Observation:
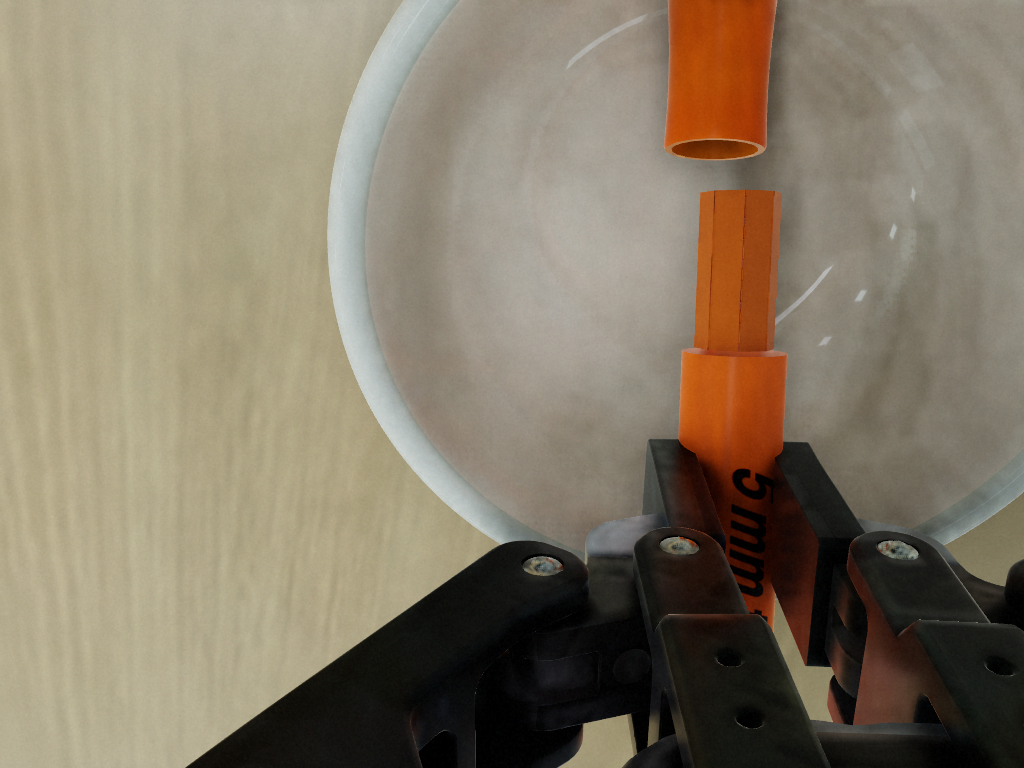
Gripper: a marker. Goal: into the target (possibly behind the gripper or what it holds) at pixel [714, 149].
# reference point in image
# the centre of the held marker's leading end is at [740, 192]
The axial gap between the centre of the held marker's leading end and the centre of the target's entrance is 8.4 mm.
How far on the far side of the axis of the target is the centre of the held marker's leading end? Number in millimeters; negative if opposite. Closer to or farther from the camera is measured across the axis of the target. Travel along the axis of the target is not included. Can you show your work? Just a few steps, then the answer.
Leading end at [740, 192], target at [714, 149]
Gap along the axis ≈ 8.4 mm
Pushed straight in, it lands at [743, 142]
Its miss has a component of 7.0 px nearer to the camera
Scale that way ≈ 1.34 px/mm
Offset = 7.0 / 1.34 = 5.2 mm
Answer: -5.2
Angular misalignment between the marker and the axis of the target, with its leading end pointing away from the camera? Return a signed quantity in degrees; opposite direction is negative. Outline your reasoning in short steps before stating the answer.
Leading end at [740, 192]
50 mm back along its center line: [727, 481]
If it were straight, that would be at [725, 486]
The difference has a component of 3.7 px further from the camera
At about 0.7 px/mm, that's 3.7 / 0.7 = 5.3 mm
Its back end leans asin(5.3 / 50) = 6° that way, so its leading end points nearer to the camera
Answer: -6
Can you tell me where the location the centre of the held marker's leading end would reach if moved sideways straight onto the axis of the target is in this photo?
[711, 198]
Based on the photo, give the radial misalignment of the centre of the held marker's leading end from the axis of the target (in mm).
7.1
